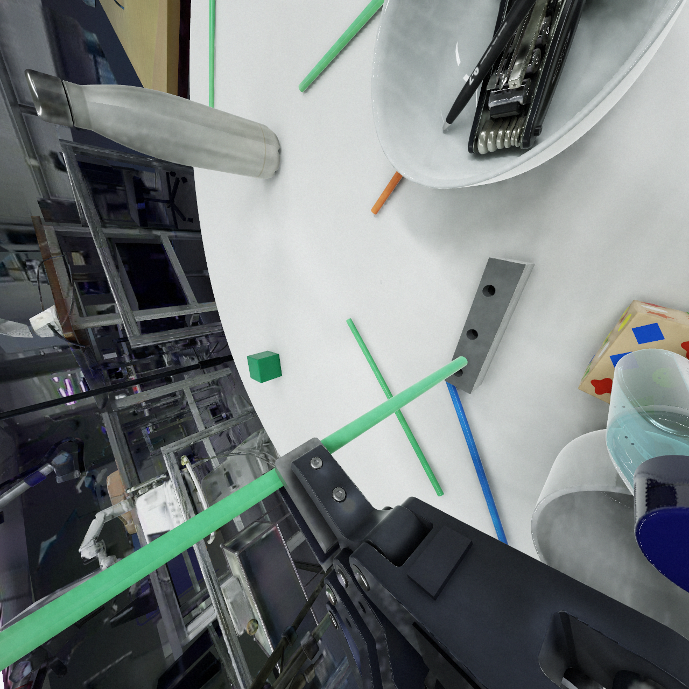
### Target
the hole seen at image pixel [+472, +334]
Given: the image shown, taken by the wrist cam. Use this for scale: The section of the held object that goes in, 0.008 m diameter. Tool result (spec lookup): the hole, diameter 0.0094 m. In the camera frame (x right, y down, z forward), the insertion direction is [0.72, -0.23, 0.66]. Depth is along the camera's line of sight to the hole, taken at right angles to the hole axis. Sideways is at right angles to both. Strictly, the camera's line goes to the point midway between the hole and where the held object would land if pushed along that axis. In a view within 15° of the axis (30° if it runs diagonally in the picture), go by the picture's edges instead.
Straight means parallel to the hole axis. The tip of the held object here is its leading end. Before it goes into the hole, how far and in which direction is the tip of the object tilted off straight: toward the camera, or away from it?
6° toward the camera
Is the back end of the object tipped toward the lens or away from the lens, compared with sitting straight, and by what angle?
Away from the lens, 6°
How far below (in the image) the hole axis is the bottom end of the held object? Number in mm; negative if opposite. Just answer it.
14.6
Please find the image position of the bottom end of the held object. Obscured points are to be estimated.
(462, 361)
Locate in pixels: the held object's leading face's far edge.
(458, 363)
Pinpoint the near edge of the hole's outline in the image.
(476, 331)
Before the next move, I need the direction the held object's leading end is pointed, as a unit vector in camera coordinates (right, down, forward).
[0.76, -0.28, 0.58]
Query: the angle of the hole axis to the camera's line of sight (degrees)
24°
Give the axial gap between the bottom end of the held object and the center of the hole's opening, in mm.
33.9 mm
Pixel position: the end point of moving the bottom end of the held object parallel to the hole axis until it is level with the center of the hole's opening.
(478, 350)
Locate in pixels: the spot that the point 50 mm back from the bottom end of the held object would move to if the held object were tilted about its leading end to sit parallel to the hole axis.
(429, 382)
